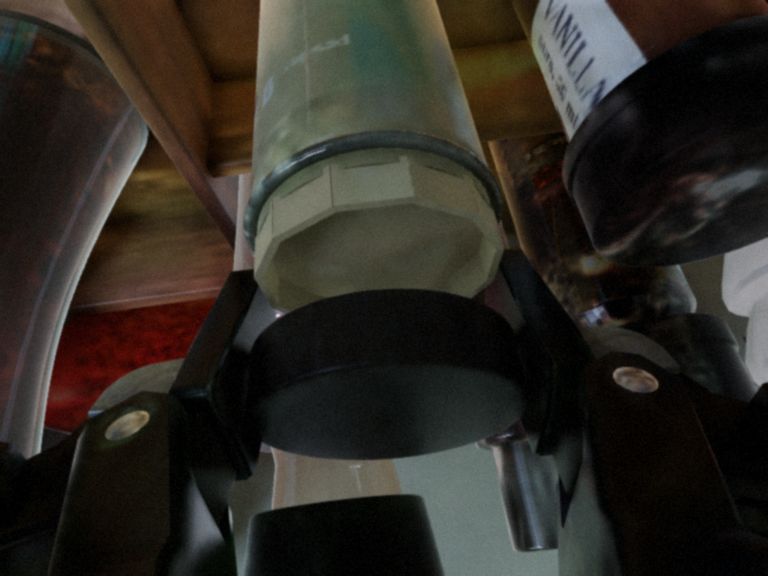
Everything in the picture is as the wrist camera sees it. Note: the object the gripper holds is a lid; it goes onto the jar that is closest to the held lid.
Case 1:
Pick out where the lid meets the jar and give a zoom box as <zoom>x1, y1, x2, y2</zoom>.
<zoom>190, 40, 640, 490</zoom>
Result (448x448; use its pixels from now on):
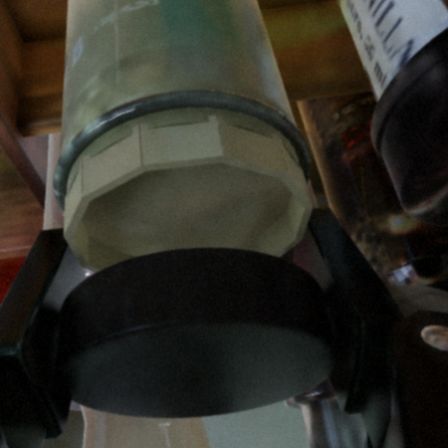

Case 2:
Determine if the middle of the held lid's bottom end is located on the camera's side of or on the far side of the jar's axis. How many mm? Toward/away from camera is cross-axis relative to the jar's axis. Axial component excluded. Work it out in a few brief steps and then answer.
Leading end at [192, 321], jar at [190, 238]
Gap along the axis ≈ 11.1 mm
Pushed straight on, it lands at [187, 270]
Its miss has a component of 31.5 px away from the camera
Scale that way ≈ 2.45 px/mm
Offset = 31.5 / 2.45 = 12.9 mm
Answer: Far side, 12.9 mm

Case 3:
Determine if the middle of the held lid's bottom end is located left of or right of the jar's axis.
Left

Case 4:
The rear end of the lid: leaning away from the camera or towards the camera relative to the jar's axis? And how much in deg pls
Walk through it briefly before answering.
If it were straight, the lid would be seen about 70° from end-on
It's seen about 64° from end-on
Its rear end leans 70 - 64 = 6° towards the camera, so its leading end points away from the camera
Answer: Towards, 6°

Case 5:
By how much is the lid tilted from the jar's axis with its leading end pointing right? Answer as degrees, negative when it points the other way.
+2

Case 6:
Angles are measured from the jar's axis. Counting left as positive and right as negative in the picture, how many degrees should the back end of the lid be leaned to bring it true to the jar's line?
-2°

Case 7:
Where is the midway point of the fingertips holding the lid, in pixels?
[188, 249]

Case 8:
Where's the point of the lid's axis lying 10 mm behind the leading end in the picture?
[196, 371]

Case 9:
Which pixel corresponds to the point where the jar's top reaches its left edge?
[69, 252]

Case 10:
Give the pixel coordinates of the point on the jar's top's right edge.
[310, 223]

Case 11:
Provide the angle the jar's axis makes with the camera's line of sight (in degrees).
59°

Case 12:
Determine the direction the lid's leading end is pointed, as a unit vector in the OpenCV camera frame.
[-0.07, -0.82, 0.57]

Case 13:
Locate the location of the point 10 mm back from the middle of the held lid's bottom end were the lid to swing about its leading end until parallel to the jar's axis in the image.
[198, 372]

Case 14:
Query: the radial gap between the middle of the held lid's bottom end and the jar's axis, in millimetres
12.9 mm
